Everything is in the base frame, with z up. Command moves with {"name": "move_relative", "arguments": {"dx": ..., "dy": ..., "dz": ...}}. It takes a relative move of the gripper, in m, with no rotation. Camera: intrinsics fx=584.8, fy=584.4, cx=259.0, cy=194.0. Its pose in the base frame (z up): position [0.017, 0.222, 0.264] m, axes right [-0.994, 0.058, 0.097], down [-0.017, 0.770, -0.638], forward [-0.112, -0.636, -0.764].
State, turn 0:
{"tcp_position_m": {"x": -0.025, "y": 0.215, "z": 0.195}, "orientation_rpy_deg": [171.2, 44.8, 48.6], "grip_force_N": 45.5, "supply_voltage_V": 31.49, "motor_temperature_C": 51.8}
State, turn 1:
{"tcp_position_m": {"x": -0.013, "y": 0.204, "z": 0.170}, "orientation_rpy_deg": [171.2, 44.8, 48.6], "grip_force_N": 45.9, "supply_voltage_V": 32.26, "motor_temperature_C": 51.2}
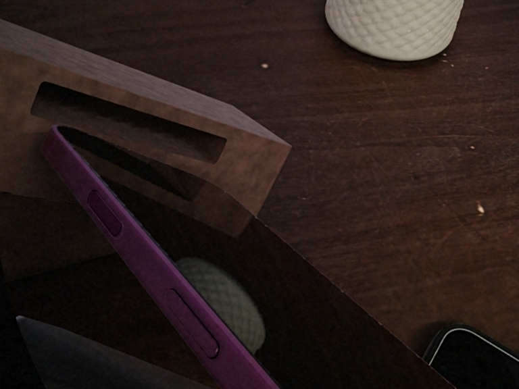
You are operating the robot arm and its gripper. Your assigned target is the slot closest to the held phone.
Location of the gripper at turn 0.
{"x": -0.025, "y": 0.215, "z": 0.195}

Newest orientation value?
[171.2, 44.8, 48.6]

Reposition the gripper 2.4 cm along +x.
{"name": "move_relative", "arguments": {"dx": 0.024, "dy": 0.000, "dz": 0.000}}
